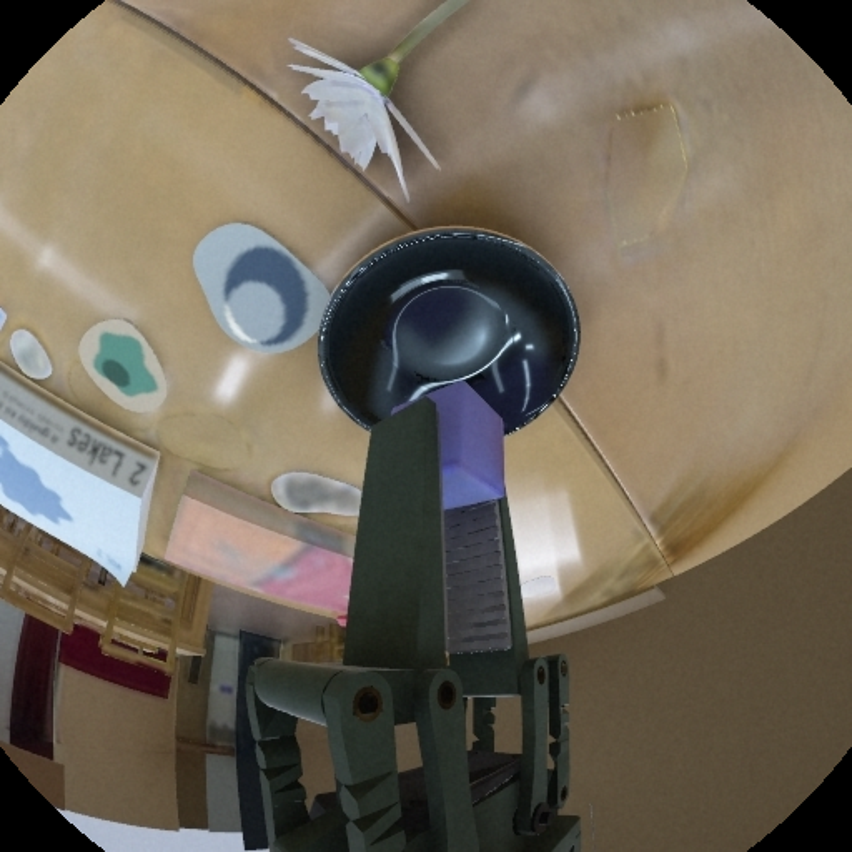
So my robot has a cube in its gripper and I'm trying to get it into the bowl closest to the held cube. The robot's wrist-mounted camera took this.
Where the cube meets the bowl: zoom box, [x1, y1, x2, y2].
[200, 110, 630, 540]
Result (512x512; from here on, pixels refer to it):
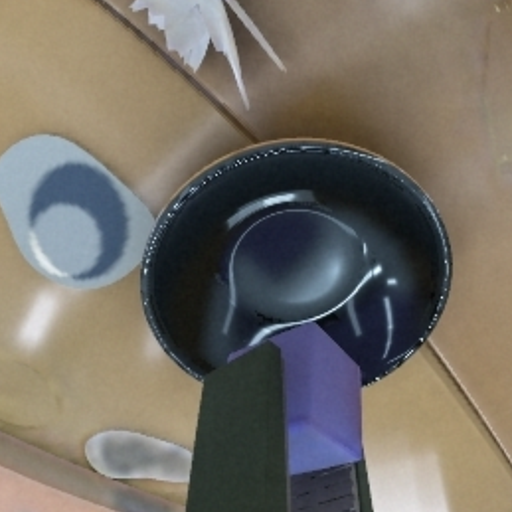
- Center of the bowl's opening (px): (301, 302)
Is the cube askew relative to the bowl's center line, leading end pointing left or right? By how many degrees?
Right, 10°
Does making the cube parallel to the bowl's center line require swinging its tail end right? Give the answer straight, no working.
Yes
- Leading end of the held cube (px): (296, 361)
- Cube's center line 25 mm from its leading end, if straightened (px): (306, 429)
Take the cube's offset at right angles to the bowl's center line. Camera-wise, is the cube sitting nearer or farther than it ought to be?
farther
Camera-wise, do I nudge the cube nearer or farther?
nearer
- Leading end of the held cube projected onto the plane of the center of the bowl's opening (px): (291, 325)
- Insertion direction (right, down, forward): [-0.06, -0.73, 0.68]
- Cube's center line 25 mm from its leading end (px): (291, 438)
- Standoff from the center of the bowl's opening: 16 mm
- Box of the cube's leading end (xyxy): [227, 318, 363, 393]
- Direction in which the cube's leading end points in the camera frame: [0.08, -0.85, 0.53]
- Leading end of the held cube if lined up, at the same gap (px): (308, 337)
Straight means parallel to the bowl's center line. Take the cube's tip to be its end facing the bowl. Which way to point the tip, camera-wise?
Away from the camera.
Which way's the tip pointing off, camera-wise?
Toward the camera.
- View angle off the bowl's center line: 38°
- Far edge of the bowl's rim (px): (315, 398)
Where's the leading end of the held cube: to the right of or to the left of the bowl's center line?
Left
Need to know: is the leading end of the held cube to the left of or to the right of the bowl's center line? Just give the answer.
Left
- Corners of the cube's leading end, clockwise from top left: (227, 353), (313, 318), (363, 368), (283, 393)
